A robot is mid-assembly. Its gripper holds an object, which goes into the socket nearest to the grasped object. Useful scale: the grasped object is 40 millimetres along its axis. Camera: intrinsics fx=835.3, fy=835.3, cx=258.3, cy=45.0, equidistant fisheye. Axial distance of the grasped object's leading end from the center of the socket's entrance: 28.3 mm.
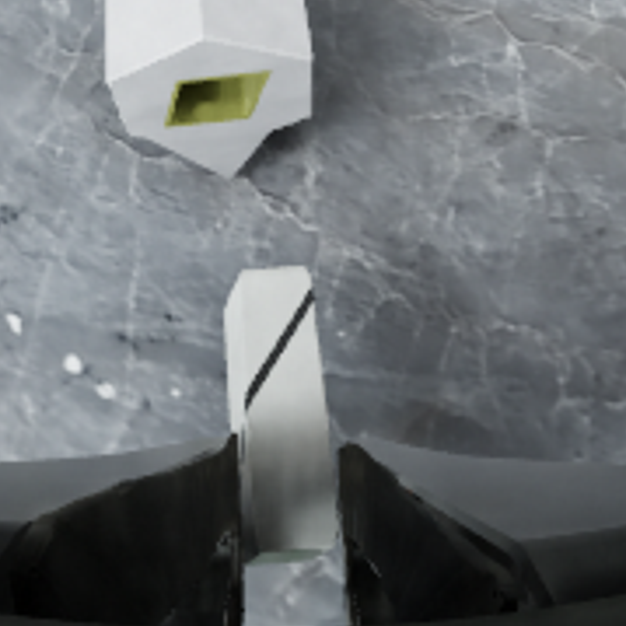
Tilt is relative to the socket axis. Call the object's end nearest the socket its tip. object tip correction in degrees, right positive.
-2
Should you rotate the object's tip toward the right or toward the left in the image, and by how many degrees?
Toward the left, 2°
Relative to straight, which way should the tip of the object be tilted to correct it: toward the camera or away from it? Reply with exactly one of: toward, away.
toward
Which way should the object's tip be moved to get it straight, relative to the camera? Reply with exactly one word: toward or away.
toward
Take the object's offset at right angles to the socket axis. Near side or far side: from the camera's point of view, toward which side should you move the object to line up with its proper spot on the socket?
Near side
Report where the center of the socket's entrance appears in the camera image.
[214, 100]
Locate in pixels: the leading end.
[265, 282]
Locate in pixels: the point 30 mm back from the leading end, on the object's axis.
[282, 483]
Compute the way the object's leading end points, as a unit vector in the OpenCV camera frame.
[-0.07, -0.69, 0.72]
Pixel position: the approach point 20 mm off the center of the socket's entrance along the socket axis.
[225, 222]
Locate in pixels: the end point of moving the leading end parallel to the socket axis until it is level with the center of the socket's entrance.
[246, 110]
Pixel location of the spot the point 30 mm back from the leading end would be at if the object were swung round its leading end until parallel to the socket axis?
[288, 490]
